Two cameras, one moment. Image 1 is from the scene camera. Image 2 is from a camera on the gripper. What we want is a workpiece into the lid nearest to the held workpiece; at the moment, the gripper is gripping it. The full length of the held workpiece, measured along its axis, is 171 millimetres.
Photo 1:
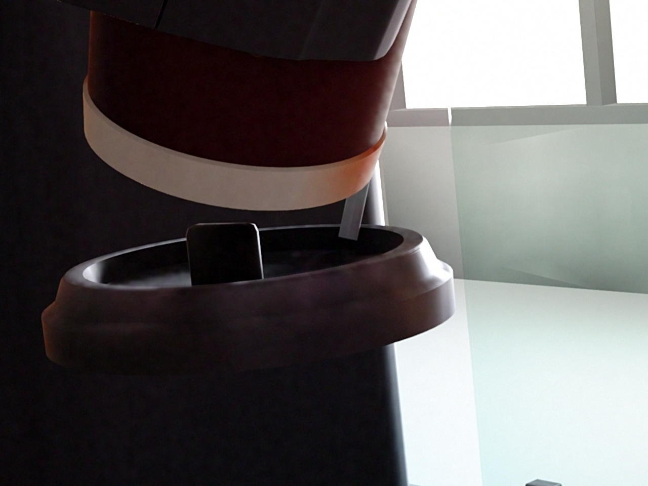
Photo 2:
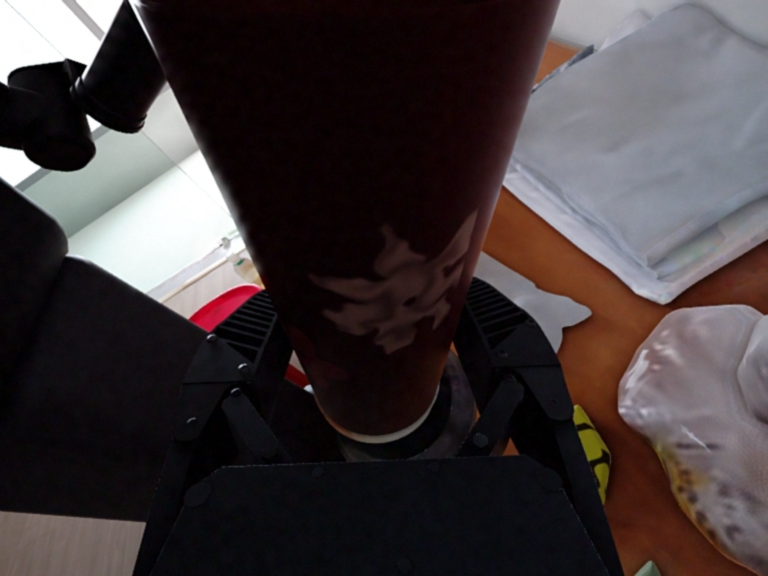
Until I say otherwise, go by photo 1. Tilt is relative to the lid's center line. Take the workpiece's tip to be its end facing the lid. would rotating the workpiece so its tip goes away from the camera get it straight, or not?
no
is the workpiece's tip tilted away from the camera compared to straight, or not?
yes
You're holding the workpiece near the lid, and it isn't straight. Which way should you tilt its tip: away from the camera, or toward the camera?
toward
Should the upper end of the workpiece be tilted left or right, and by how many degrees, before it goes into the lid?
Left, 14 degrees
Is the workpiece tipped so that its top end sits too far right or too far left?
right
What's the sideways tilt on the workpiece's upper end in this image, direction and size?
Right, 14°
